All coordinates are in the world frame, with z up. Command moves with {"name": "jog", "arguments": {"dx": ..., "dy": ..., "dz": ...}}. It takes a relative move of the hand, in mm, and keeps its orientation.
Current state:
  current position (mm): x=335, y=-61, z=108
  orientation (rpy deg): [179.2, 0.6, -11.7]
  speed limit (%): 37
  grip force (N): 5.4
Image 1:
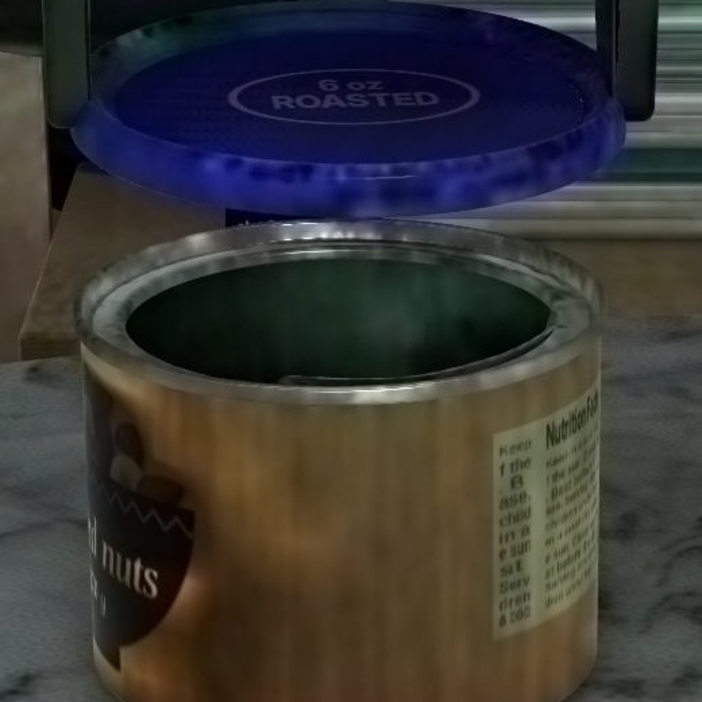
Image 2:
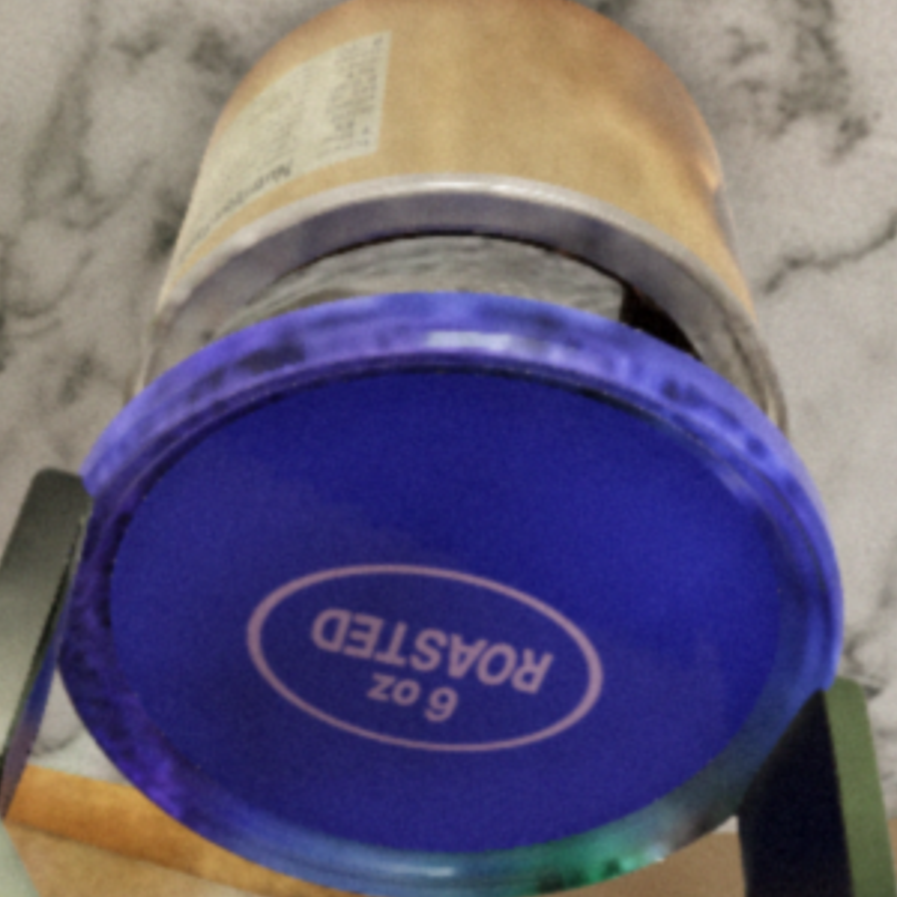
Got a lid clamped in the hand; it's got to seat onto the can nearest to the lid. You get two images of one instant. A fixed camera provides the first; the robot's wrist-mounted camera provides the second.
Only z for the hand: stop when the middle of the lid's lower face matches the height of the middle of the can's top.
{"name": "jog", "arguments": {"dx": 0, "dy": 0, "dz": -30}}
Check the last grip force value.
5.4 N
